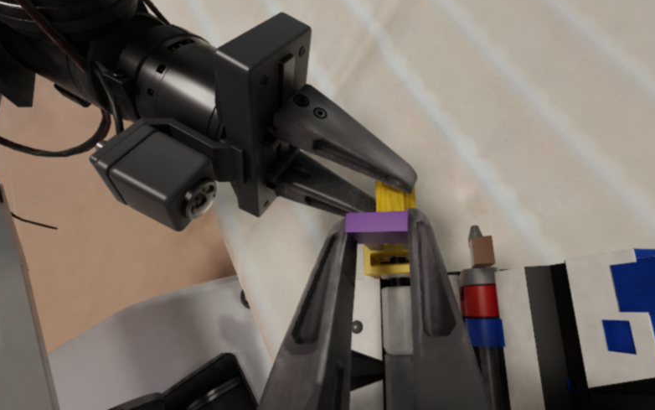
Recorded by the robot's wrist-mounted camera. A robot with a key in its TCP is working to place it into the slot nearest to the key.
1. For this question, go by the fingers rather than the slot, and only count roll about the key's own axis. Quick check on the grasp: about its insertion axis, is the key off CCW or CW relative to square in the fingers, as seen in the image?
CW

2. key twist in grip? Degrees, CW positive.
+6°

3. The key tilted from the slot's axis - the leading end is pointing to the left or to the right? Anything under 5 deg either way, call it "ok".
ok

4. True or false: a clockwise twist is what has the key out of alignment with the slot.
True

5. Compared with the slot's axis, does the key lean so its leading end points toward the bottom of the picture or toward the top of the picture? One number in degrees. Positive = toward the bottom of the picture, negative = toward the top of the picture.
4

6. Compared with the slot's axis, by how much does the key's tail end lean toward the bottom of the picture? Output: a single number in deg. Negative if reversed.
-4

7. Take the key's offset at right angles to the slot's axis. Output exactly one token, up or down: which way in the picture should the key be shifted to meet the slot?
down

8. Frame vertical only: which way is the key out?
Toward the top
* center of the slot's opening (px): x=394, y=258
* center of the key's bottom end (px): x=395, y=247
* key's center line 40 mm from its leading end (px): x=377, y=223
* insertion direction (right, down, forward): [0.19, 0.24, 0.95]
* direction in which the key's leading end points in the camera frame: [0.21, 0.30, 0.93]
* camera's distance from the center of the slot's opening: 15.9 cm

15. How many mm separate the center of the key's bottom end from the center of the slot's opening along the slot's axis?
Unclear from nearly end-on: about 0 to 11 mm. A look from the side would help.
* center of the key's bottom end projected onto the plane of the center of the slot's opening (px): x=396, y=248
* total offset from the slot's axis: 5.0 mm
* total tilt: 4 deg
